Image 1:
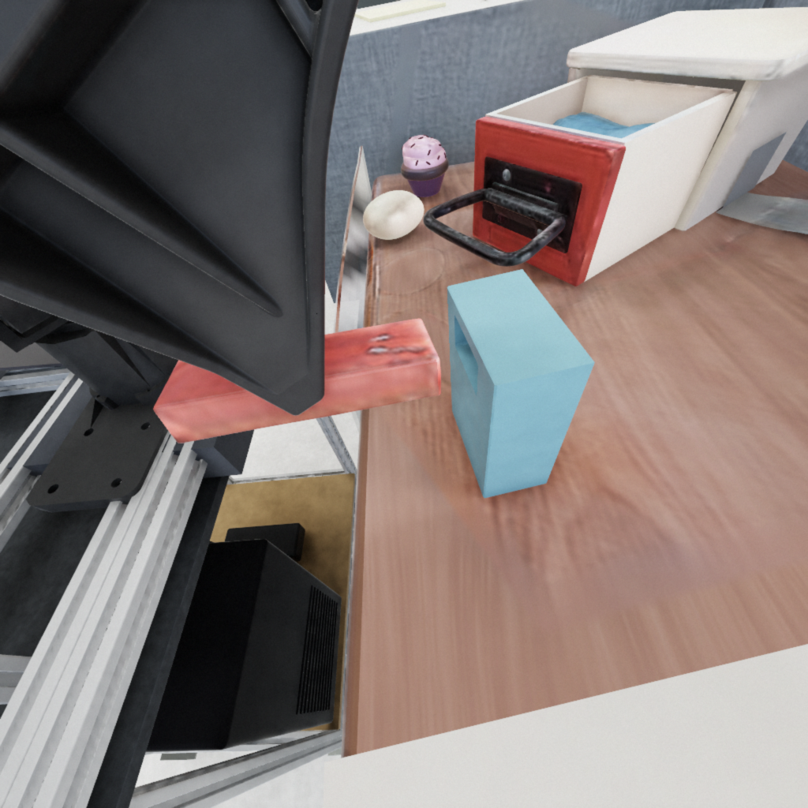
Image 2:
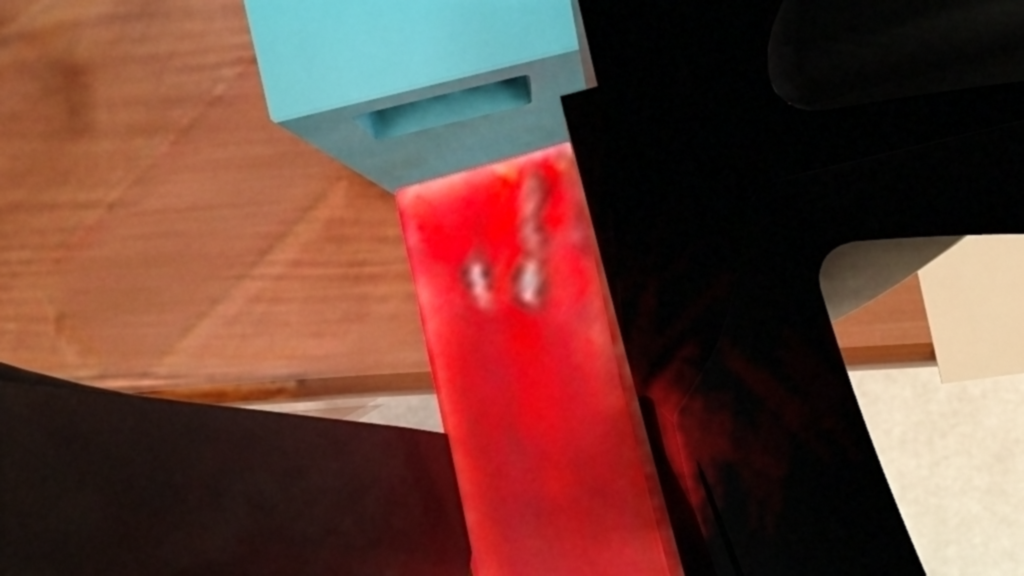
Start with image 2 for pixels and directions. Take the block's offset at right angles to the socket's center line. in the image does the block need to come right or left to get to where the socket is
left
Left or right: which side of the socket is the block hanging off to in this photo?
right
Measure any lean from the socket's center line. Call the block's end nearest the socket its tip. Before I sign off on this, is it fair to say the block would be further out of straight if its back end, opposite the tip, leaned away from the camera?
No
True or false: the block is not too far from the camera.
True
